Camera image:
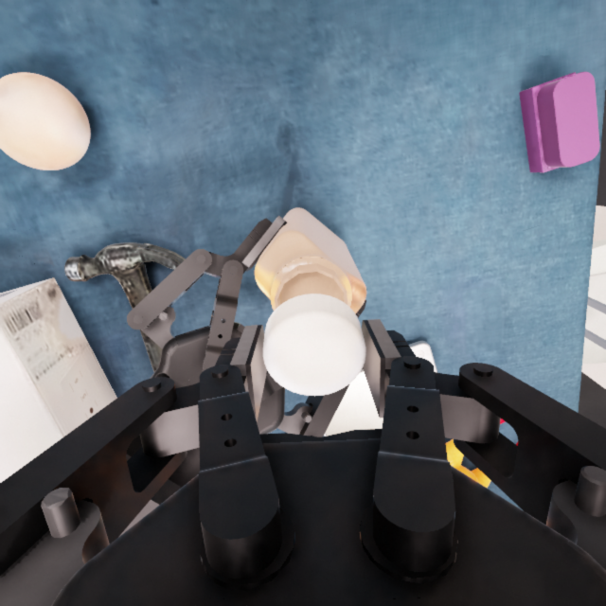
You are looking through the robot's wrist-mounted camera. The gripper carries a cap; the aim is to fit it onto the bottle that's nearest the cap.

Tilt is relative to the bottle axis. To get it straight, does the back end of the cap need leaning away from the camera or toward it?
Toward the camera
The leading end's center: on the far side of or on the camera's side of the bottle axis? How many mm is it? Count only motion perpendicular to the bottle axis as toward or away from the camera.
Far side, 5 mm
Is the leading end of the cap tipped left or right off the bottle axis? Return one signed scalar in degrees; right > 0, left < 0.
0
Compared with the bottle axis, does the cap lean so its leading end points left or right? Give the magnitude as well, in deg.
0°
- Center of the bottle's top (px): (311, 304)
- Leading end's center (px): (313, 335)
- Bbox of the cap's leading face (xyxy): [265, 292, 361, 373]
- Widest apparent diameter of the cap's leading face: 96 px
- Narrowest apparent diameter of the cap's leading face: 80 px
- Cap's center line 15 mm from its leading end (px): (314, 357)
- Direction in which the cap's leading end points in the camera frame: [-0.01, -0.50, 0.87]
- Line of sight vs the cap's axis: 35°
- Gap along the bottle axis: 24 mm
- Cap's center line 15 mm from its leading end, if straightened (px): (314, 351)
